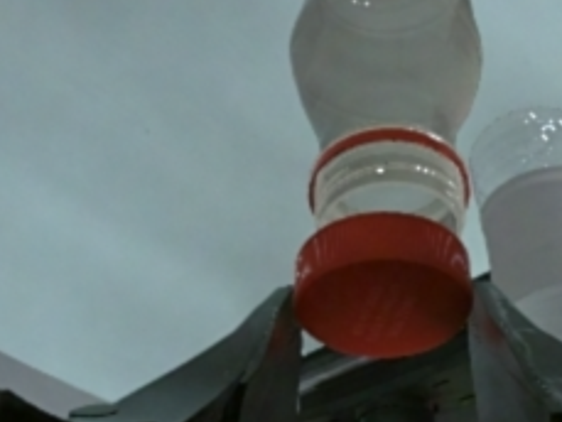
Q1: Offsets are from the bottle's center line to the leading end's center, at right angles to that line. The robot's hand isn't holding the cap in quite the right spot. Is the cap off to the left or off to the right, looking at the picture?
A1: It's off to the left.

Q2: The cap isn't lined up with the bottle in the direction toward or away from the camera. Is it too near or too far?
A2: Too far
